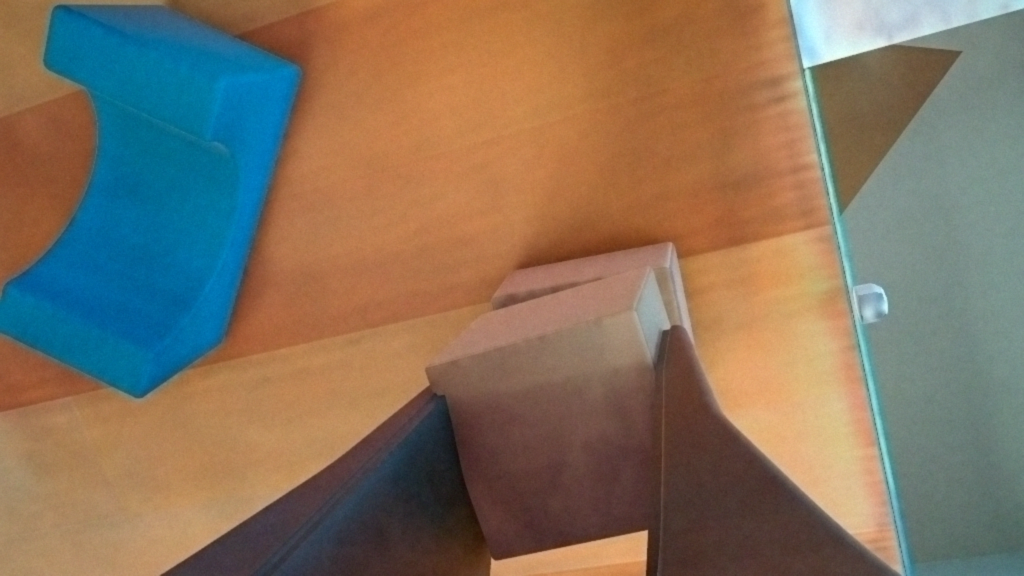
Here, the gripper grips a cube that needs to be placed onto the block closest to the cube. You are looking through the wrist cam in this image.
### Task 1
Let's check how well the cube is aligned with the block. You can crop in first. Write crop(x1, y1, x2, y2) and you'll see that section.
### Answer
crop(410, 176, 810, 576)
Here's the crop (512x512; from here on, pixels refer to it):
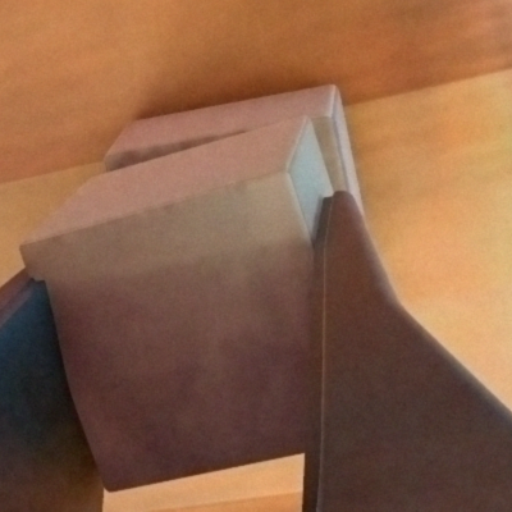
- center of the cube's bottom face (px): [230, 253]
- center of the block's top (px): [238, 239]
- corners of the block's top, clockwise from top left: [99, 154], [335, 112], [378, 325], [151, 353]
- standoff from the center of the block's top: 4.1 mm
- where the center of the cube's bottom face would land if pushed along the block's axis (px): [234, 240]
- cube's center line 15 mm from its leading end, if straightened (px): [215, 305]
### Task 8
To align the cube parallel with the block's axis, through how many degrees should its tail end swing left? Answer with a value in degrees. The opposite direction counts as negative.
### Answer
-2.3
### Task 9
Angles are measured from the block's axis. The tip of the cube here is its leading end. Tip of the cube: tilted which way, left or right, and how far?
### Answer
2.3° to the right
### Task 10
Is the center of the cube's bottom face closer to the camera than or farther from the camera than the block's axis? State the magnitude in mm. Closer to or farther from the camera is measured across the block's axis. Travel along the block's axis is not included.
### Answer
0.3 mm farther
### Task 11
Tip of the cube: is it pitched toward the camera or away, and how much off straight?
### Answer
Away, 5.4°
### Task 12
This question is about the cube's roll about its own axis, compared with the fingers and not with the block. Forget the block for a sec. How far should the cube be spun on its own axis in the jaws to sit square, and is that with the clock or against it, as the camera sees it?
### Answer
5.7 degrees with the clock
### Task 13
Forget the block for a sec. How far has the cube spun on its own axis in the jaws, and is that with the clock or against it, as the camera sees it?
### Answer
5.7 degrees against the clock
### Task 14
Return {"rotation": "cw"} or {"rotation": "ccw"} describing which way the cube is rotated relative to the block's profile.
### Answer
{"rotation": "ccw"}
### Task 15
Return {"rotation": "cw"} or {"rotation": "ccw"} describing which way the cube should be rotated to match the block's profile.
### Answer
{"rotation": "cw"}
